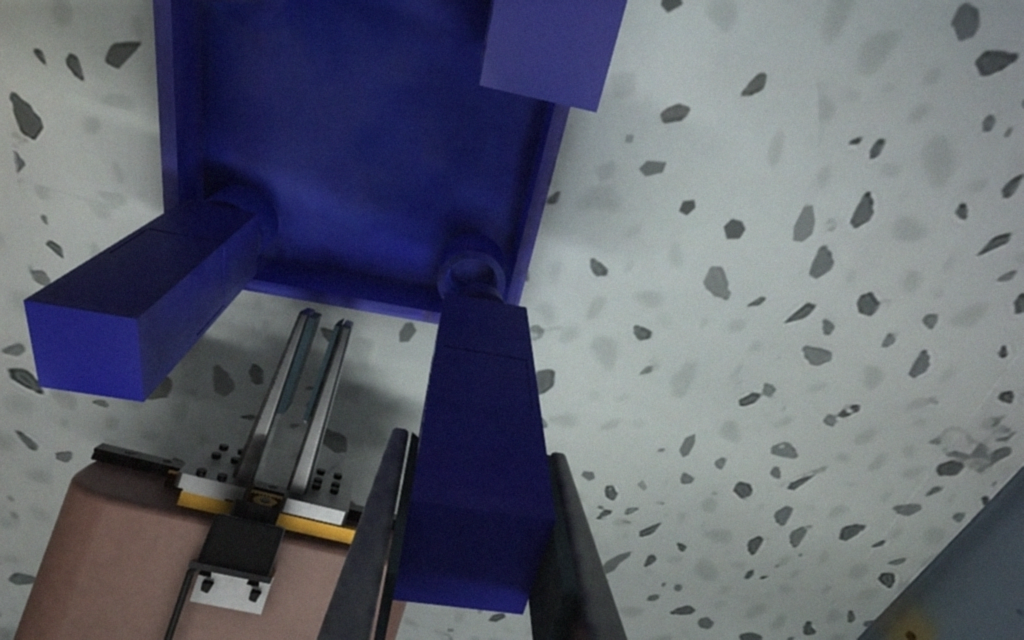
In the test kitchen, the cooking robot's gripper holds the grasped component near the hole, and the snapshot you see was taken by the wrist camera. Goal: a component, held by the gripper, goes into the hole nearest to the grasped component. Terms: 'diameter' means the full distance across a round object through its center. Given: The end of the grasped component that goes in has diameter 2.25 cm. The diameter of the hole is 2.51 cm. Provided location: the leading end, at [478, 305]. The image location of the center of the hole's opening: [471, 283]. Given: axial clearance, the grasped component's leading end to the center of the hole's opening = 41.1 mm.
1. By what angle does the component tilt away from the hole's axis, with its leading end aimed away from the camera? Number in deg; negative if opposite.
1
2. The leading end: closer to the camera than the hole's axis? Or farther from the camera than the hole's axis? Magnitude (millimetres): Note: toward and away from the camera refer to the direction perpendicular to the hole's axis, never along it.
9 mm closer
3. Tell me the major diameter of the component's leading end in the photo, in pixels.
51
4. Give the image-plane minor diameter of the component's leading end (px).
45
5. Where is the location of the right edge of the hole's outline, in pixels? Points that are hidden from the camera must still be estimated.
[497, 284]
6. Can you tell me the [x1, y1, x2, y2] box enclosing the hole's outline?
[445, 258, 497, 306]
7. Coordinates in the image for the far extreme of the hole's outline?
[470, 306]
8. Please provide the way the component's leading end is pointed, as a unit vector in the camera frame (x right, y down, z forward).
[-0.04, -0.46, 0.89]
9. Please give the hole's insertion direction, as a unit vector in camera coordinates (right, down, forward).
[-0.04, -0.47, 0.88]
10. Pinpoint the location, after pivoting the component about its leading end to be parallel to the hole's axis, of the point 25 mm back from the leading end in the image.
[477, 335]
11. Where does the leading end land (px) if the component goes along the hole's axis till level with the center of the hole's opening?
[479, 266]
